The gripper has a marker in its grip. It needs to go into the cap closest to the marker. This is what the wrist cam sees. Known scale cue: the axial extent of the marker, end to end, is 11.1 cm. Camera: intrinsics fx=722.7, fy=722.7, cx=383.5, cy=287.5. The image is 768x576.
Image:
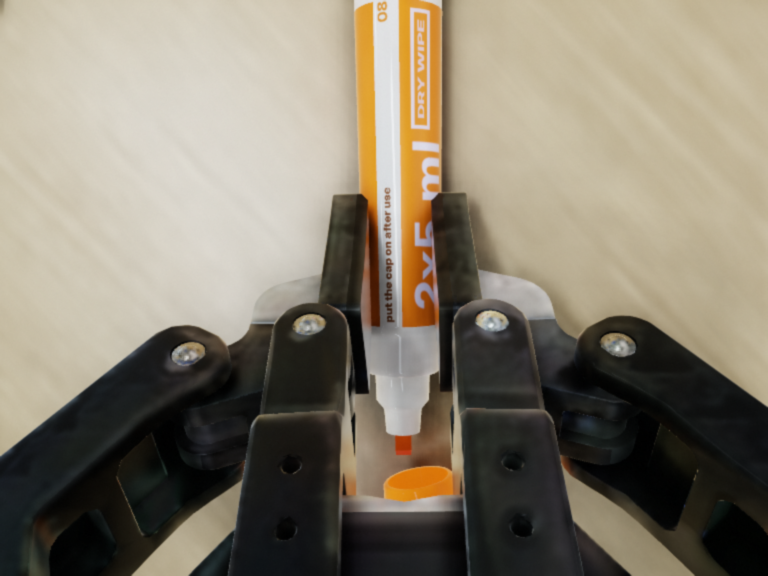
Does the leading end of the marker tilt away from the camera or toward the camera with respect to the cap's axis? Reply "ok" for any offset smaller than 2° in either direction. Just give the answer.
ok
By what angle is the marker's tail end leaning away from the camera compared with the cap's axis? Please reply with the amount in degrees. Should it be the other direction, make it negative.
-1
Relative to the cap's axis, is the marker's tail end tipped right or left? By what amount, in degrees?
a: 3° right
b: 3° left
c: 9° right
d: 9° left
c
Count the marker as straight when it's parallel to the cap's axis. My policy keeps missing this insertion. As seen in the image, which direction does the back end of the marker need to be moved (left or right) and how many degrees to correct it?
Left, 9 degrees
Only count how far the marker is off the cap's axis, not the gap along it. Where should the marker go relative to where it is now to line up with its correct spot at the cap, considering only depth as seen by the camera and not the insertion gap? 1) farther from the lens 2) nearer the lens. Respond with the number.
2
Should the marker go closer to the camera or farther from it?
Closer
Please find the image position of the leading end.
(403, 457)
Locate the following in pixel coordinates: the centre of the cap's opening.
(417, 477)
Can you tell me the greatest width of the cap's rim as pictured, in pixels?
60
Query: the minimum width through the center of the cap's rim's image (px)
19
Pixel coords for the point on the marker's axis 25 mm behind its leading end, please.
(402, 342)
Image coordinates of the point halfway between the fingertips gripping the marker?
(400, 233)
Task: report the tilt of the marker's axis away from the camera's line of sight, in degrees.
73
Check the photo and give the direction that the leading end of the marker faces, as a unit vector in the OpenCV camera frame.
[0.01, 1.00, 0.07]
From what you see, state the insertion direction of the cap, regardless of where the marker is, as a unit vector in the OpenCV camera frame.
[0.17, 0.98, 0.06]
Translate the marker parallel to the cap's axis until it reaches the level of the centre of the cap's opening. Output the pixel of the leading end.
(406, 474)
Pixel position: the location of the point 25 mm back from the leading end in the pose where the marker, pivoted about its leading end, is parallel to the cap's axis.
(383, 344)
